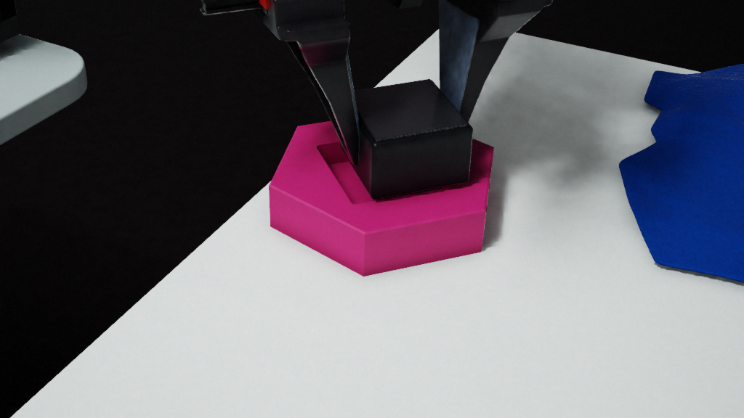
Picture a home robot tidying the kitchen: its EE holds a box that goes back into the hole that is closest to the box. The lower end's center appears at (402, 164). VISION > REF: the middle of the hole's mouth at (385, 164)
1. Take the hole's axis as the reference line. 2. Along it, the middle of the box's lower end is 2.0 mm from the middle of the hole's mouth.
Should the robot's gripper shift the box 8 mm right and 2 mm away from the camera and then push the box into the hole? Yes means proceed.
No. That move goes the wrong way. Shift the box 8 mm left and 2 mm away from the camera. Then slide it straight in.

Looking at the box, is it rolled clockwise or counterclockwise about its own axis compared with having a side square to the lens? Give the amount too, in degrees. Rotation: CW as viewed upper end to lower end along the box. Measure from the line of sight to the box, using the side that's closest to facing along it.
Counterclockwise, 22°
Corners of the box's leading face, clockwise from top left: (338, 146), (429, 131), (470, 183), (372, 202)
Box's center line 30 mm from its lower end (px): (404, 109)
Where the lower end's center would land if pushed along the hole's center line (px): (402, 168)
